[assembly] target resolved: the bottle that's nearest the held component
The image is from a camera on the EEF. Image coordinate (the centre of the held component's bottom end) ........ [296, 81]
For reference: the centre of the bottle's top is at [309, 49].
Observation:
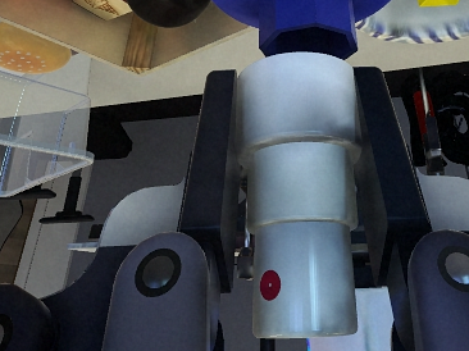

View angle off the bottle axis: 61.1°
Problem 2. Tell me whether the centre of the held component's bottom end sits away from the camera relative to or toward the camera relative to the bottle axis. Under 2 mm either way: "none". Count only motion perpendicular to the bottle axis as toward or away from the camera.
Away
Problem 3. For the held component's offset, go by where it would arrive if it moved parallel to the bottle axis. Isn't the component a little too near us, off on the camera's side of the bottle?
No
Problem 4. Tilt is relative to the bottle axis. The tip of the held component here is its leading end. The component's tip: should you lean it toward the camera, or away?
toward
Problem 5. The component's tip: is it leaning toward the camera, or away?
away
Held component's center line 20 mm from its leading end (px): [301, 170]
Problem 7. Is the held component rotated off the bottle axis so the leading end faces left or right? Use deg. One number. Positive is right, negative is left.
-0.8
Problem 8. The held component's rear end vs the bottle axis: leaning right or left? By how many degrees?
0.8° right
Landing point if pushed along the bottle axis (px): [296, 62]
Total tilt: 2.3°
